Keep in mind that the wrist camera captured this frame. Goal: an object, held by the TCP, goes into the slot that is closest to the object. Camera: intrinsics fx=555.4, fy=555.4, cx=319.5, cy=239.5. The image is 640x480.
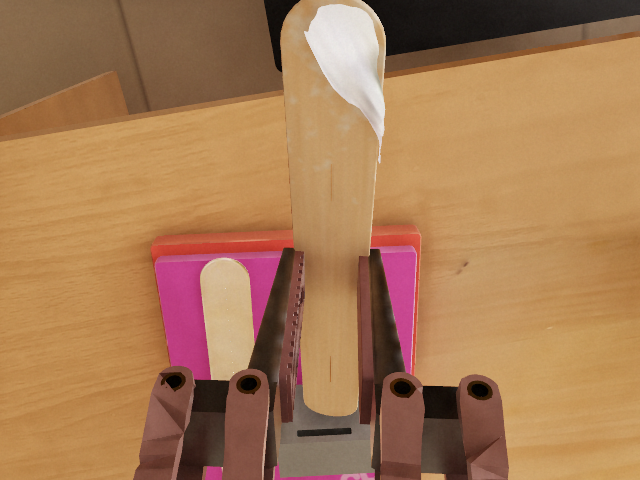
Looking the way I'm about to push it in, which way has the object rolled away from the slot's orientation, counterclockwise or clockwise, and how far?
Clockwise, 12°.

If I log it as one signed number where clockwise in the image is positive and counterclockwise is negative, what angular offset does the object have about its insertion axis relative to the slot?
12°

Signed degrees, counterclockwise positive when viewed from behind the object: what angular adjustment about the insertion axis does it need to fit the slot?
+12

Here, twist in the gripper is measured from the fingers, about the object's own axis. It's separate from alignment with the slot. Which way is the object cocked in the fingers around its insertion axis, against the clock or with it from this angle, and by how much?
With the clock, 6°

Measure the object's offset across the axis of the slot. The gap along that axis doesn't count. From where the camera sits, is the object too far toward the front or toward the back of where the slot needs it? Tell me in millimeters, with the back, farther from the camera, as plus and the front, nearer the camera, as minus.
+2 mm

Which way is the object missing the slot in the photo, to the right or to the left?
It's missing it to the right.

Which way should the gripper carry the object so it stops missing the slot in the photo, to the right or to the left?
It should carry it to the left.

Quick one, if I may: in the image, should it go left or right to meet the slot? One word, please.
left

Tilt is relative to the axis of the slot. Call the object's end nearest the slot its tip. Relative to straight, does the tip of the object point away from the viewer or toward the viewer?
away

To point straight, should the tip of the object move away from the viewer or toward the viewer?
toward

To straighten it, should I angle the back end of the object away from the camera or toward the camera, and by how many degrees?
Away from the camera, 4 degrees
